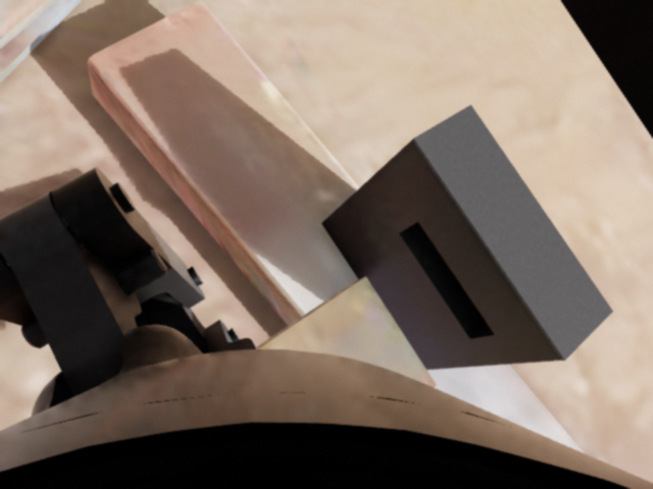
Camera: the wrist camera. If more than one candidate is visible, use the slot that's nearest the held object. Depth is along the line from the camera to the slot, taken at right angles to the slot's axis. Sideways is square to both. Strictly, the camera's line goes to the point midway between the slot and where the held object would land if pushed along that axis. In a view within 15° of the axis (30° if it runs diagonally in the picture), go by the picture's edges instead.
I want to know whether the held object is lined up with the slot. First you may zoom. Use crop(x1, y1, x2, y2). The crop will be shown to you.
crop(300, 140, 590, 430)
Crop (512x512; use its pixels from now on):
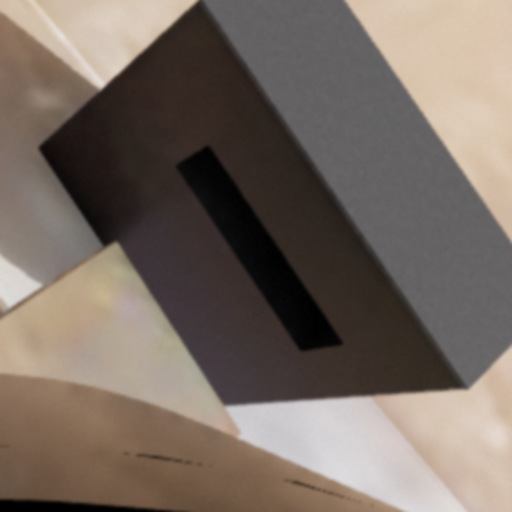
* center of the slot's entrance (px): (256, 251)
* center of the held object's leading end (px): (165, 340)
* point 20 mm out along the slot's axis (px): (197, 296)
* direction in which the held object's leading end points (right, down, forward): [0.74, -0.46, 0.50]
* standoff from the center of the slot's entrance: 33.3 mm
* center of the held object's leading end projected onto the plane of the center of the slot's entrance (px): (265, 261)
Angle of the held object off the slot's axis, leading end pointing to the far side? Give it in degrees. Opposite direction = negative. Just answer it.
+5
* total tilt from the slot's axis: 5°
